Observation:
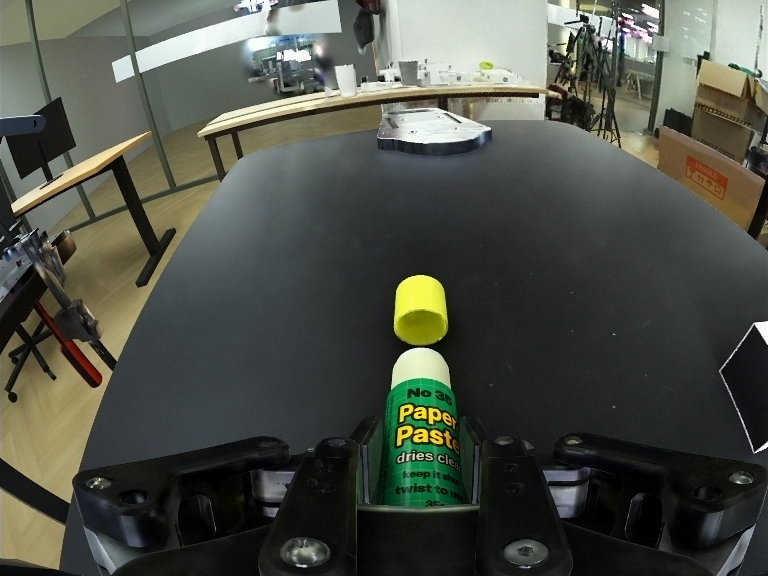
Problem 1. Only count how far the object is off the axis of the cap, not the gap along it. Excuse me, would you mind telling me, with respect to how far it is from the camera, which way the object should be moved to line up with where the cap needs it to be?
Farther from the camera

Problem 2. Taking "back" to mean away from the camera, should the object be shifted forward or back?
back

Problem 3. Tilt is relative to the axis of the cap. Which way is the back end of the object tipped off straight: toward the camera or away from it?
The back end is tipped toward the camera.
